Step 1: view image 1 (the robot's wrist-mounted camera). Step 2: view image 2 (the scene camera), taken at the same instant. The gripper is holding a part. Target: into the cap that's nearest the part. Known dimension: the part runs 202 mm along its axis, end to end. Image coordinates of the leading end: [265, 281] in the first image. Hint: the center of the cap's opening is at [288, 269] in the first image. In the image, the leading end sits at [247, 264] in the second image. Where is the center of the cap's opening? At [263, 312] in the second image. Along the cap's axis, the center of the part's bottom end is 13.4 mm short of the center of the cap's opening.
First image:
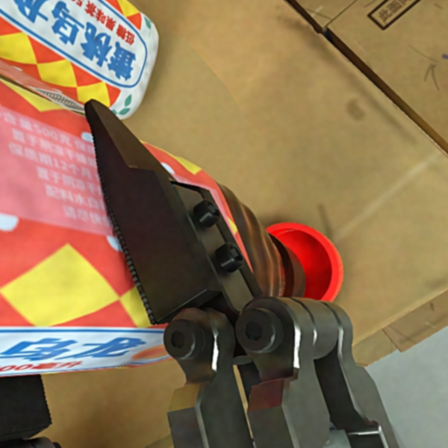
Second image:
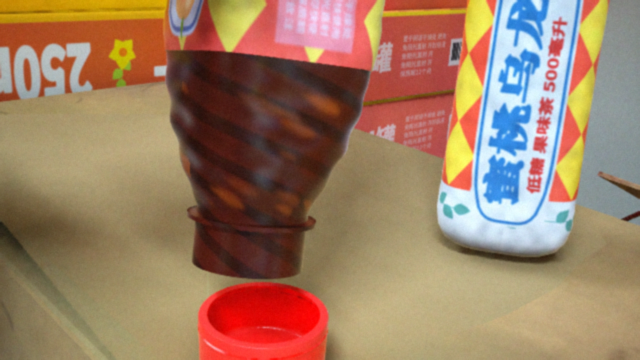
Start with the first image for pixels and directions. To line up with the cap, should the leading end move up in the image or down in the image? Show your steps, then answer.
Leading end at [265, 281], cap at [288, 269]
Gap along the axis ≈ 13.4 mm
Pushed straight in, it lands at [273, 281]
Its miss has a component of 12.2 px down in the image
Scale that way ≈ 2.4 px/mm
Offset = 12.2 / 2.4 = 5.1 mm
Answer: Up
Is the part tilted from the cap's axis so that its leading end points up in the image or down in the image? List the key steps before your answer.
Leading end at [265, 281]
50 mm back along its center line: [191, 269]
If it were straight, that would be at [221, 281]
The difference has a component of 11.9 px up in the image
At about 3.1 px/mm, that's 11.9 / 3.1 = 3.8 mm
Its tail end leans asin(3.8 / 50) = 4° that way, so its leading end points down in the image
Answer: Down
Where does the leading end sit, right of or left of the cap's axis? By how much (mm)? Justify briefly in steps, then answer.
Leading end at [265, 281], cap at [288, 269]
Gap along the axis ≈ 13.4 mm
Pushed straight in, it lands at [273, 281]
Its miss has a component of 15.0 px left
Scale that way ≈ 2.41 px/mm
Offset = 15.0 / 2.41 = 6.2 mm
Answer: Left, 6.2 mm
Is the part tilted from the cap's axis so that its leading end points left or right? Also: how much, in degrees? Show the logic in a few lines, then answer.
Leading end at [265, 281]
50 mm back along its center line: [191, 269]
If it were straight, that would be at [221, 281]
The difference has a component of 31.1 px left
At about 2.88 px/mm, that's 31.1 / 2.88 = 10.8 mm
Its tail end leans asin(10.8 / 50) = 12° that way, so its leading end points right
Answer: Right, 12°
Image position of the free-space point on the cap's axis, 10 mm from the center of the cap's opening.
[282, 268]
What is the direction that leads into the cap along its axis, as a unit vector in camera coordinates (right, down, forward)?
[0.52, 0.15, 0.84]
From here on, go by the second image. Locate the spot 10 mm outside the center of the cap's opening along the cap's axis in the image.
[265, 283]
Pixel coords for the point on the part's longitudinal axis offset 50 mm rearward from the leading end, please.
[263, 101]
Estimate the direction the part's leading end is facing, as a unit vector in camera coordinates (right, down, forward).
[-0.10, 0.99, 0.11]
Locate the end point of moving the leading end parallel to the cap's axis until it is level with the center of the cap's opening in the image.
[246, 302]
